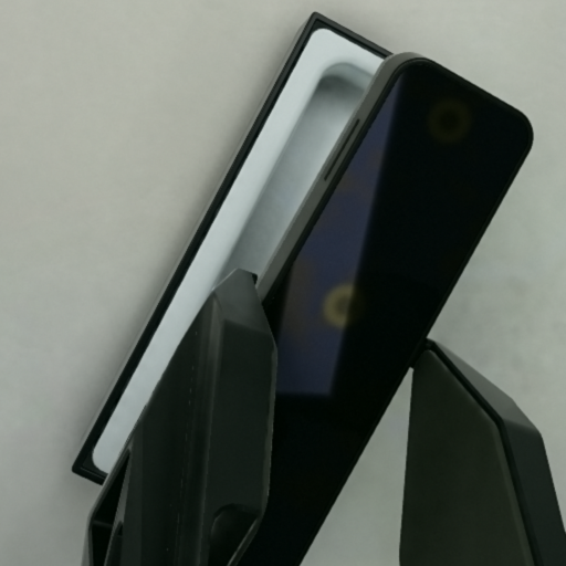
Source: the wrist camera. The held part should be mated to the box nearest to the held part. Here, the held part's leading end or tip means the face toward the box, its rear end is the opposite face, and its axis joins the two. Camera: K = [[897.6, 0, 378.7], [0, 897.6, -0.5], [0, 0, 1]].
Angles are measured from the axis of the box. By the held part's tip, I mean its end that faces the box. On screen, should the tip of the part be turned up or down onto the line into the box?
down

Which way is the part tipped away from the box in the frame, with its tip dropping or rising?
rising

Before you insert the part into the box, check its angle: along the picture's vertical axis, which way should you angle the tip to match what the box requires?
Down
